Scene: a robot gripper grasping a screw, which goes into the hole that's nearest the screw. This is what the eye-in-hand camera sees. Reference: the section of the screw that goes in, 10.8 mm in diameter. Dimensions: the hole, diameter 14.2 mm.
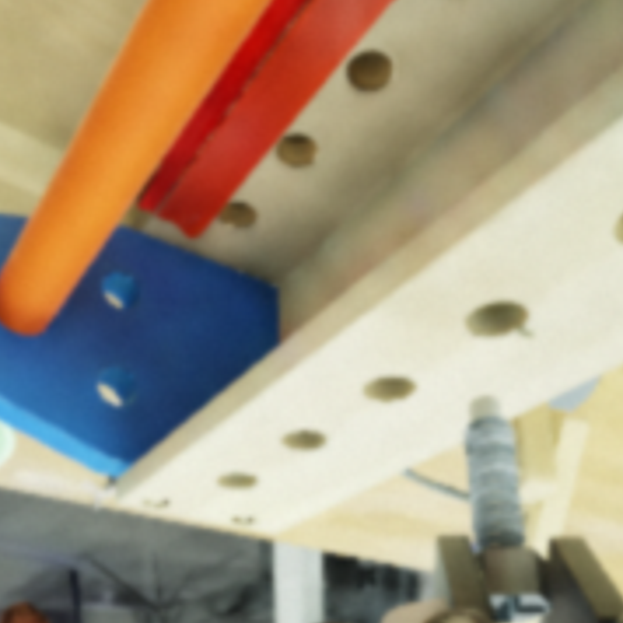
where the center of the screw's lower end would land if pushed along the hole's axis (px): [477, 333]
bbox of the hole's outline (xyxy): [465, 302, 528, 337]
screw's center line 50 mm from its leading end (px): [507, 604]
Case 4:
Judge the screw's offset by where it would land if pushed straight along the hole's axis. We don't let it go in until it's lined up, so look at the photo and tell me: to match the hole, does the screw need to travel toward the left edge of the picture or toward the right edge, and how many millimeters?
Toward the right edge, 5 mm
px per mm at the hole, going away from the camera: 2.3
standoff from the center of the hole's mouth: 1.9 cm
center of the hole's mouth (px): [496, 320]
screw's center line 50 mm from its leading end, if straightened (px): [503, 614]
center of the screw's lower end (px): [484, 403]
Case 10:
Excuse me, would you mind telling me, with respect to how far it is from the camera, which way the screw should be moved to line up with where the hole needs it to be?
Nearer the camera
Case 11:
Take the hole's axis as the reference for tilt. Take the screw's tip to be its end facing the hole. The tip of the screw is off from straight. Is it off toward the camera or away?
away
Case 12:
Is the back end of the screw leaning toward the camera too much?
Yes
